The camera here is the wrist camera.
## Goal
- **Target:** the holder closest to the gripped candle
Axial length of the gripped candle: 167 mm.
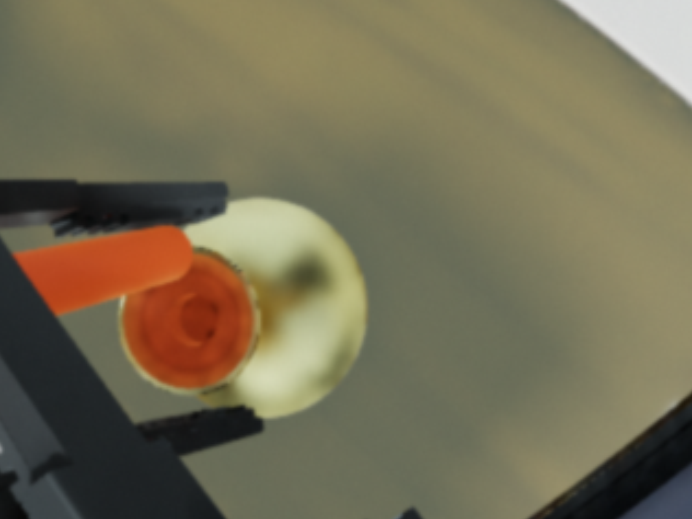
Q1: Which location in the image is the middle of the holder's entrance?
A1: (186, 321)

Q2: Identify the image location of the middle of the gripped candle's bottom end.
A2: (169, 252)

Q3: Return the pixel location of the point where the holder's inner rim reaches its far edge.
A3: (125, 324)

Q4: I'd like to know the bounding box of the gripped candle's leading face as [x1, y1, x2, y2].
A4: [144, 224, 194, 280]

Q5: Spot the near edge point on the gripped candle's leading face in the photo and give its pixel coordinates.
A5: (194, 250)

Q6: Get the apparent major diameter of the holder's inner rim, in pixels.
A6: 131

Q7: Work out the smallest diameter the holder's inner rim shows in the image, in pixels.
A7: 124

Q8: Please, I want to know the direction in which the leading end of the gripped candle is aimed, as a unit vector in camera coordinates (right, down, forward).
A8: [0.45, -0.02, 0.89]

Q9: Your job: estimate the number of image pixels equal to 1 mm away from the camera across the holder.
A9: 4.1

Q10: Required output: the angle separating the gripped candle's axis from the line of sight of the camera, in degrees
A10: 25.8

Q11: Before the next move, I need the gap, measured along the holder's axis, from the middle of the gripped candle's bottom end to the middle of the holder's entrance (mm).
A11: 24.6

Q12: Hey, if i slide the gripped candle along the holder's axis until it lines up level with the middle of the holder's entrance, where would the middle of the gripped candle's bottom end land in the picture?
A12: (204, 254)

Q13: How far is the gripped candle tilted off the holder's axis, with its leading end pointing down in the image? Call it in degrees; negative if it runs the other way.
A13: -6.4

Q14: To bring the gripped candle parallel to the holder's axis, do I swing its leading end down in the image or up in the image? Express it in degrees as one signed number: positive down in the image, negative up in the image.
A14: 6.4

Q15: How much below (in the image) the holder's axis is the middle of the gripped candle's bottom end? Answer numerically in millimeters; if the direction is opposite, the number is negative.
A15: -15.3

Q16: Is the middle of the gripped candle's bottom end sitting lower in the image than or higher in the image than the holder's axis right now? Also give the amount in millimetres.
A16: 15.3 mm higher

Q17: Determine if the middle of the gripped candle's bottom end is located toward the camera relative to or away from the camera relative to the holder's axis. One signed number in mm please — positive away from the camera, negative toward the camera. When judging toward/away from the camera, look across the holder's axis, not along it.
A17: -5.3

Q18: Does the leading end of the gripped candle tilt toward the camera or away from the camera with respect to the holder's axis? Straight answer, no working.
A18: Toward

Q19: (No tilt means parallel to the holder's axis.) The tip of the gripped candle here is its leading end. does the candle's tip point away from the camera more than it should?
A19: no
